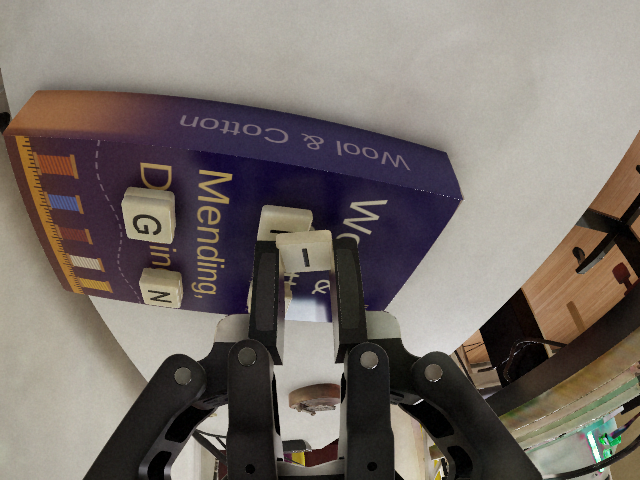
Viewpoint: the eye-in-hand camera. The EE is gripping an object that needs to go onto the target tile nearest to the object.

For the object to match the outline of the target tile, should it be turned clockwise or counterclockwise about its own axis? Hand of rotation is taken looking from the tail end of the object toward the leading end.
Clockwise

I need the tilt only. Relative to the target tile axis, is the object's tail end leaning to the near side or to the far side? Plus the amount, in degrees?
Far side, 4°

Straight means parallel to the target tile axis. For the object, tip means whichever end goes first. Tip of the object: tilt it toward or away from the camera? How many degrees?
Away, 4°

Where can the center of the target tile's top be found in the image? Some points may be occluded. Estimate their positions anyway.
[284, 233]

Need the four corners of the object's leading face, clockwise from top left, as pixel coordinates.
[275, 233], [330, 228], [333, 261], [284, 265]

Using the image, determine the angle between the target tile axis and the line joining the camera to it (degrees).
46°

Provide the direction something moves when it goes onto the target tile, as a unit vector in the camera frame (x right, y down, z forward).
[-0.09, -0.73, 0.68]

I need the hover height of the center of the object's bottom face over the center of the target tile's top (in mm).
8.9 mm

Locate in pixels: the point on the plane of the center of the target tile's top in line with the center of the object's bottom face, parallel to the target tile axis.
[304, 230]

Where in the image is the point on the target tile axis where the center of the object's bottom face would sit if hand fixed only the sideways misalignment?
[284, 250]

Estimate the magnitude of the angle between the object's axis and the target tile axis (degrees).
5°
